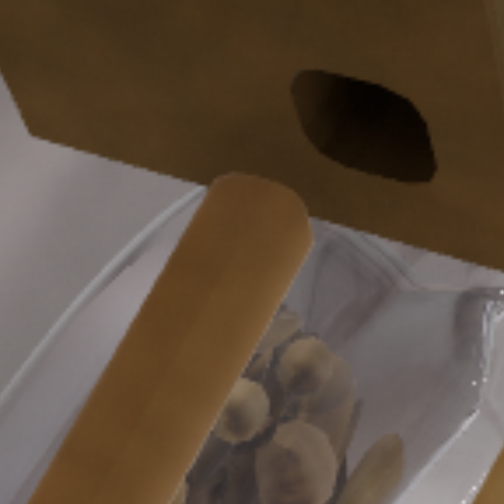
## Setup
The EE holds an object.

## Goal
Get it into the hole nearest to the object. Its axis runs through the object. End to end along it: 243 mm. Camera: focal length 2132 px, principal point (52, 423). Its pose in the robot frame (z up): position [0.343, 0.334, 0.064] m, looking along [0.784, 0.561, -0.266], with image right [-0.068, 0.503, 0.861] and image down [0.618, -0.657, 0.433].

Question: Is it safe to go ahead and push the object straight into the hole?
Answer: Not yet. Swing the object's tail end 2° to the left, pivoting on its leading end. Shift the object 2.7 mm to the right and 2.0 mm nearer to the camera. Then guide it straight in.
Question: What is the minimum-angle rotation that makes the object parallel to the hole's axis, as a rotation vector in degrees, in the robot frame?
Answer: [2, 0, -2]
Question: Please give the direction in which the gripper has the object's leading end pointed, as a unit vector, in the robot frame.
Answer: [-0.29, 0.96, -0.03]
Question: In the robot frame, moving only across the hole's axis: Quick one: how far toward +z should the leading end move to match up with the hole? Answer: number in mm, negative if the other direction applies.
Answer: +3.1
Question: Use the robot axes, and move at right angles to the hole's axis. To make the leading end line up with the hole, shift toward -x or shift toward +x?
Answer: -x
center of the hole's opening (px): (362, 127)
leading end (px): (270, 201)
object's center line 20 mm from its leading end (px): (130, 449)
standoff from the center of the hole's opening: 7.3 mm
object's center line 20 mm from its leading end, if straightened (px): (122, 440)
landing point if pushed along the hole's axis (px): (320, 120)
